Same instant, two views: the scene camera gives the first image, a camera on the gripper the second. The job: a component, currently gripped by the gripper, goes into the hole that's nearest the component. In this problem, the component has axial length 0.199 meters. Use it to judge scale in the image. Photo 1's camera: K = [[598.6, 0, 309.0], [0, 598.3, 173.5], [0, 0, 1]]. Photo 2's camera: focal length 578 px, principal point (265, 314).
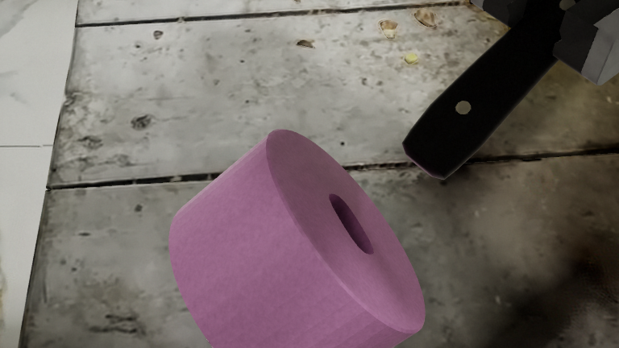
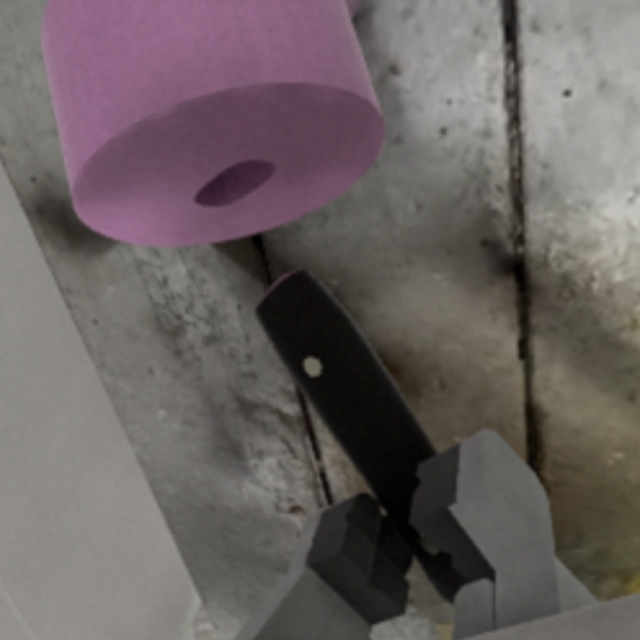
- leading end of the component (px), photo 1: (416, 164)
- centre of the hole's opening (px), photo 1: (351, 223)
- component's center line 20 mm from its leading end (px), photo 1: (467, 114)
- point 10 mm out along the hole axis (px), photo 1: (378, 203)
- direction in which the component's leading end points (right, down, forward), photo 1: [-0.71, 0.70, 0.03]
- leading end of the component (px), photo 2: (278, 283)
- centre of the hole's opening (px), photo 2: (234, 184)
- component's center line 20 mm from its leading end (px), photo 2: (328, 361)
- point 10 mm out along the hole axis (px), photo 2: (244, 225)
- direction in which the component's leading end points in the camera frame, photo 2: [-0.53, -0.83, 0.19]
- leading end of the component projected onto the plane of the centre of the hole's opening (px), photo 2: (250, 179)
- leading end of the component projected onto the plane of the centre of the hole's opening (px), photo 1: (348, 214)
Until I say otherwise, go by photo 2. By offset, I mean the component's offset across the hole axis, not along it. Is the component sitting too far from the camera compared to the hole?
No
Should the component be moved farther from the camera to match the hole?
Yes
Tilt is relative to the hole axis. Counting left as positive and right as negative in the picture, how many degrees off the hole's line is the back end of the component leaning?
-17°
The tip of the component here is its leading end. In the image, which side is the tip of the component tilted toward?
Left
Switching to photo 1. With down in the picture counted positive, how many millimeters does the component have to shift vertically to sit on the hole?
2.5 mm
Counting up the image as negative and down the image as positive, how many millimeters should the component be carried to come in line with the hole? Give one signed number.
+2.5 mm
